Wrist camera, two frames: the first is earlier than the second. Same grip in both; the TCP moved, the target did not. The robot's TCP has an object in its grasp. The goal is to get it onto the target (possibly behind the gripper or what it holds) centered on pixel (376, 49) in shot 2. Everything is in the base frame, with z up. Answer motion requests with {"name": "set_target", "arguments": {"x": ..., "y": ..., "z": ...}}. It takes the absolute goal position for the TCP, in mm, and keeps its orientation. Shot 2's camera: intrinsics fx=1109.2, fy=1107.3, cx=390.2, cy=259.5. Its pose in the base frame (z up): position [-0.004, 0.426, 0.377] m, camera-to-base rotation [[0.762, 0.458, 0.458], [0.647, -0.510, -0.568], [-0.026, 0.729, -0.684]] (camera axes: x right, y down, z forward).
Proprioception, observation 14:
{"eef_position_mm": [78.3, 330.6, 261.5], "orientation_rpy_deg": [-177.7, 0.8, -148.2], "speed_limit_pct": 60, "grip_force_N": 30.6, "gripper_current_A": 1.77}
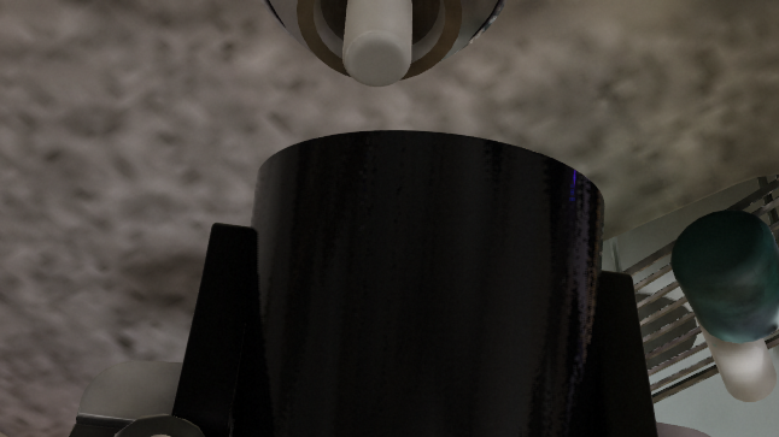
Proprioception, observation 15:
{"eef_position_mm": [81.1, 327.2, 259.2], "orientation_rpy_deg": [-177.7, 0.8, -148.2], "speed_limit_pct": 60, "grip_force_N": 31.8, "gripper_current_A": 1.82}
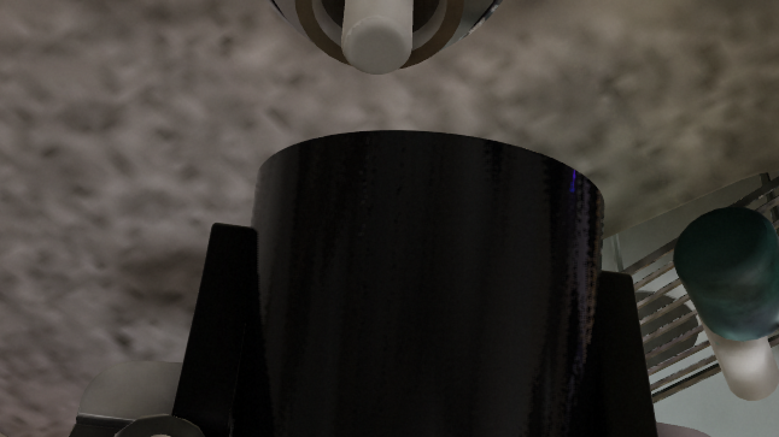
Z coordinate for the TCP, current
259.2 mm

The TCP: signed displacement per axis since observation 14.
[2.8, -3.4, -2.3]

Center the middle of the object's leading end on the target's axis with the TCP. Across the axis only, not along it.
{"name": "set_target", "arguments": {"x": 71.7, "y": 324.3, "z": 259.2}}

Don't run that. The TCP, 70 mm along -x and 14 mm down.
{"name": "set_target", "arguments": {"x": 11.1, "y": 327.2, "z": 245.2}}
